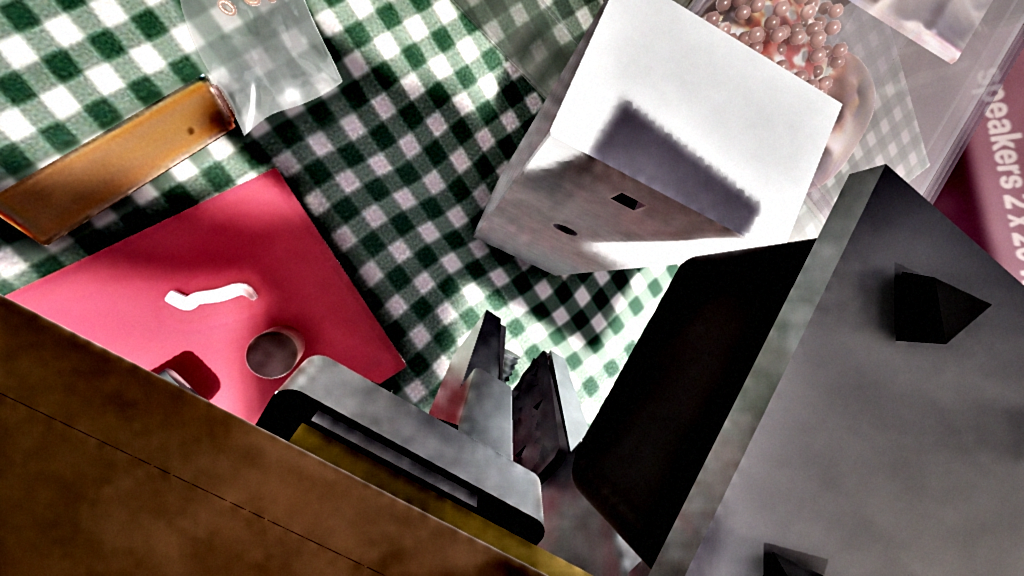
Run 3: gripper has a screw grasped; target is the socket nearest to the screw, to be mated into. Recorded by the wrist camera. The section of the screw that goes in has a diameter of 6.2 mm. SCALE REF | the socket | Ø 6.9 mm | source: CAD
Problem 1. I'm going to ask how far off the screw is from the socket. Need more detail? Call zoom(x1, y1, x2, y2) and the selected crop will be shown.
zoom(430, 180, 660, 410)
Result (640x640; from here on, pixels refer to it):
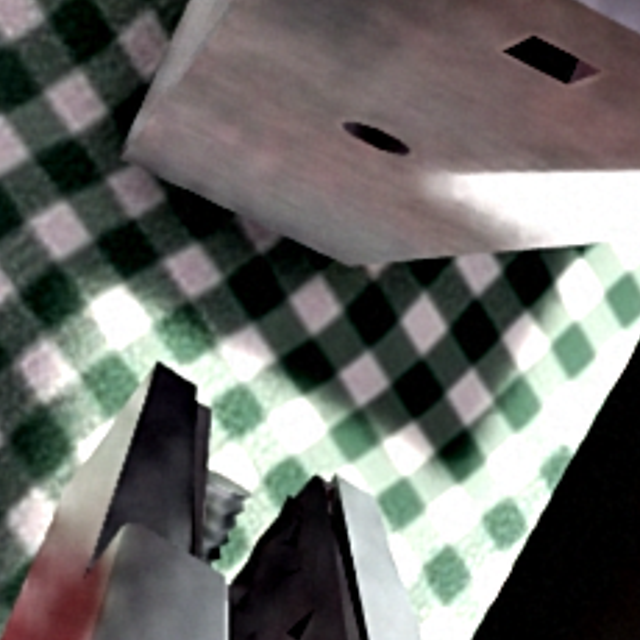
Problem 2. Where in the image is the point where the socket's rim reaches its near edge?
x=379, y=130
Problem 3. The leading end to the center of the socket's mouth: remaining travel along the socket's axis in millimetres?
34.0 mm
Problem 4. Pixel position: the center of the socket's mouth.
x=376, y=138
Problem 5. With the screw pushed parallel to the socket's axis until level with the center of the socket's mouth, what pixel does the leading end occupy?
x=371, y=143
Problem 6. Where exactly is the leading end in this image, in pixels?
x=222, y=480
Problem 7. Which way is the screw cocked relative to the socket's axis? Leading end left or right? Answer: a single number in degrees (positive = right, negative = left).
3
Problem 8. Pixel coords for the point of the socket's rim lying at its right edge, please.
x=411, y=153
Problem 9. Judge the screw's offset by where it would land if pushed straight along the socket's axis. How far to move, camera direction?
2.4 mm toward the camera.
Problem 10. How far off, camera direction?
2.4 mm too far from the camera.
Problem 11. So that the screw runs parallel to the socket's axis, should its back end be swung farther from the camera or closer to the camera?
closer
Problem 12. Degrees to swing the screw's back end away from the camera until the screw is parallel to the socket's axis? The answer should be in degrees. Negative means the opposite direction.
-7
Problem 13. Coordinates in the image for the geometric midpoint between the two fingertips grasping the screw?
x=218, y=497
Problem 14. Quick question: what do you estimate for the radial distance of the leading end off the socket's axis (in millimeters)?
2.4 mm
